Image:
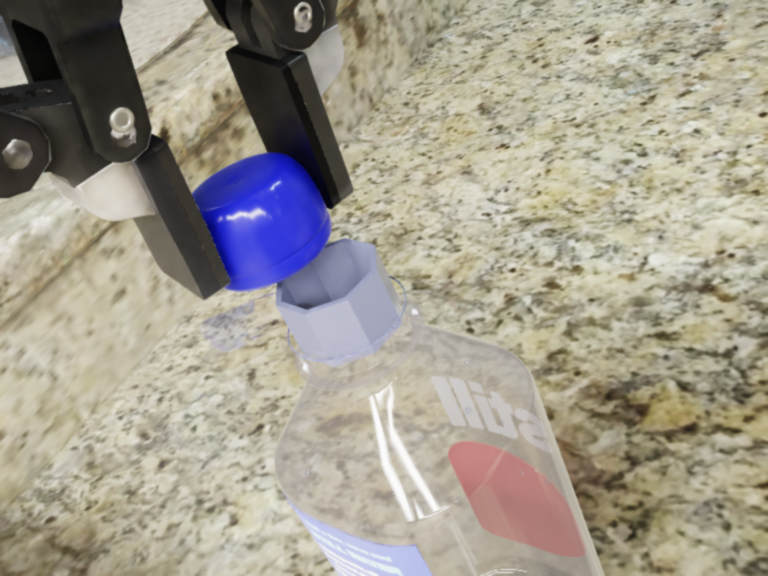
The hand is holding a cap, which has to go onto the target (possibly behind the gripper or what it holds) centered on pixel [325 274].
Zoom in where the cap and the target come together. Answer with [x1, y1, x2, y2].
[150, 130, 430, 410]
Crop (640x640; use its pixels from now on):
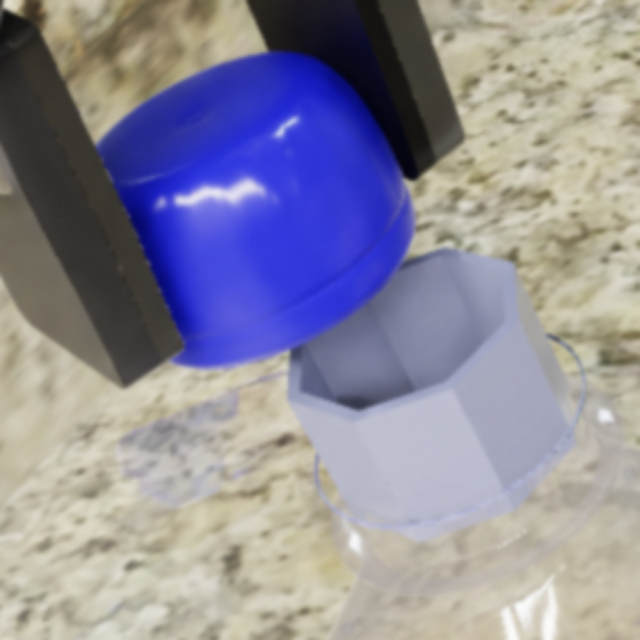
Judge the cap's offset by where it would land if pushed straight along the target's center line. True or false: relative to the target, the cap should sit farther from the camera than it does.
False
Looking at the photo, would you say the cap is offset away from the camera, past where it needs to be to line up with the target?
Yes
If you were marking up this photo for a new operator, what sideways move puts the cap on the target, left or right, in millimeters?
Right, 8 mm
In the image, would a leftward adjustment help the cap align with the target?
No
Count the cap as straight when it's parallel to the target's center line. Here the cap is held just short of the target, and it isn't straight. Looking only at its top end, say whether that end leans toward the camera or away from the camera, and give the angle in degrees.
Away from the camera, 4°
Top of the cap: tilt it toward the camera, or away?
Toward
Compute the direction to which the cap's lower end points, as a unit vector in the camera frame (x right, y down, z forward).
[0.37, 0.78, 0.51]
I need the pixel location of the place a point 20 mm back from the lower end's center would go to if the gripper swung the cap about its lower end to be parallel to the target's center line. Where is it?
(200, 125)
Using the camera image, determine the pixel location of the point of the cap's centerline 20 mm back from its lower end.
(196, 120)
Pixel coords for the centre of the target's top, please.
(401, 329)
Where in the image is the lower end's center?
(285, 281)
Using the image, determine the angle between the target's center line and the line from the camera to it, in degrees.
58 degrees
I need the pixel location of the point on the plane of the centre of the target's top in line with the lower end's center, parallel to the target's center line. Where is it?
(300, 310)
